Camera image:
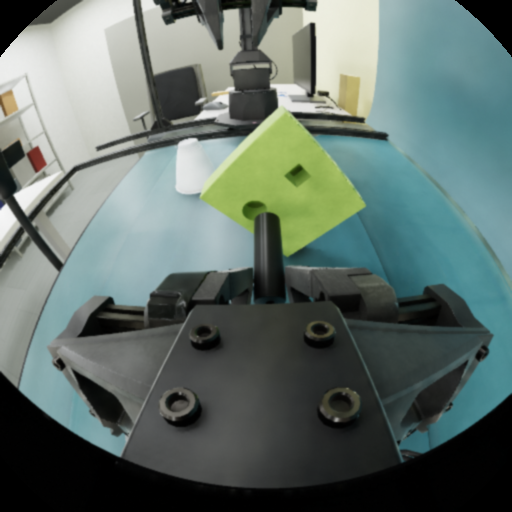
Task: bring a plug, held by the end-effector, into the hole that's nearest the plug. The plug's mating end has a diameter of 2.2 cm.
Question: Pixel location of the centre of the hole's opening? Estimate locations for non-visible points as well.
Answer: (255, 211)
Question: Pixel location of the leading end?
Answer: (267, 220)
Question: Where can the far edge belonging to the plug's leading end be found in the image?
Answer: (267, 229)
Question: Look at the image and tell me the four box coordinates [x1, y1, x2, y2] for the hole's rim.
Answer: [242, 200, 267, 220]
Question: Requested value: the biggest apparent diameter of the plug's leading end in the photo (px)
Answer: 26 px
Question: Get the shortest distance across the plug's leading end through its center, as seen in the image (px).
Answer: 17 px
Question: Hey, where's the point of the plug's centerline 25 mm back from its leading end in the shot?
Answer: (268, 244)
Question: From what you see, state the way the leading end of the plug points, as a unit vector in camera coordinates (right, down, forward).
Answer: [0.00, -0.84, 0.55]
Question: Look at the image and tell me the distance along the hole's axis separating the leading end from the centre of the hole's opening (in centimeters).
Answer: 1.8 cm
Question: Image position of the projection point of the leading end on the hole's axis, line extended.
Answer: (255, 223)
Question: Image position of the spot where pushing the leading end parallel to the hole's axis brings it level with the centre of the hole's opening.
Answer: (266, 208)
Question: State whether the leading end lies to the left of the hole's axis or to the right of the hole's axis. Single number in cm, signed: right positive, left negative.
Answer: 1.0
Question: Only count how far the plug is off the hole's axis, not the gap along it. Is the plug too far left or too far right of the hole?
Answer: right
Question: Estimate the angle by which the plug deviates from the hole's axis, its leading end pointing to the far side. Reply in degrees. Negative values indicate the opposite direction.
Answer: -8
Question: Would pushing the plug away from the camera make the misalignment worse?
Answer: No
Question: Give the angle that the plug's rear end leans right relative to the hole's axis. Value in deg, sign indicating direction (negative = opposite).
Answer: 0
